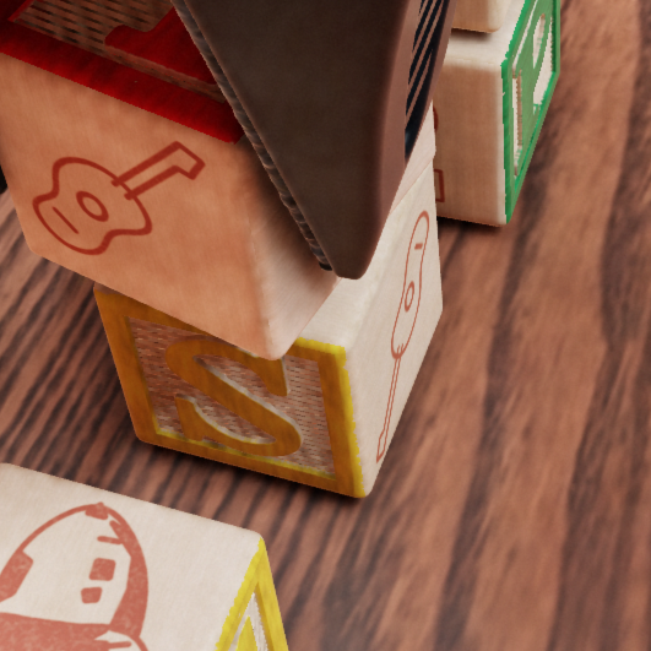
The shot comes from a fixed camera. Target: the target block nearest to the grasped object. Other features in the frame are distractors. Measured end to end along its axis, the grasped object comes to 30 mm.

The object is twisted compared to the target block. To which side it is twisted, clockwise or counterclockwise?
Clockwise
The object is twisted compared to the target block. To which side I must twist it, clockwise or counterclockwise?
Counterclockwise
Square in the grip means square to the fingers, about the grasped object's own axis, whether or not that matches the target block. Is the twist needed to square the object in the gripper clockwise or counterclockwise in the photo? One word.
counterclockwise
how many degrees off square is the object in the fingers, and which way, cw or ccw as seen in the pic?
12° cw
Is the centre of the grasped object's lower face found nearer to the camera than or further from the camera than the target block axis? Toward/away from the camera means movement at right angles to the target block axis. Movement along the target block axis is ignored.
Nearer
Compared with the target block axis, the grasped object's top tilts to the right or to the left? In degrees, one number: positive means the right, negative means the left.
0
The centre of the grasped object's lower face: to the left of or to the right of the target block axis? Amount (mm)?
3 mm left
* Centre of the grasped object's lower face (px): [233, 204]
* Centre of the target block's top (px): [263, 214]
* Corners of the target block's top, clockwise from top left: [190, 97], [435, 143], [347, 349], [85, 288]
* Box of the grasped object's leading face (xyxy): [24, 61, 442, 371]
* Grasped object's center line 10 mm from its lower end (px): [219, 134]
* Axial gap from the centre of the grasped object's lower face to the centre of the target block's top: 17 mm
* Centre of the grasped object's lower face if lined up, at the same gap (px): [244, 106]
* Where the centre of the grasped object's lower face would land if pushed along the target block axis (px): [254, 311]
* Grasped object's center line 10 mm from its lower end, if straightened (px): [219, 134]
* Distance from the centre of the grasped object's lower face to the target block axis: 14 mm
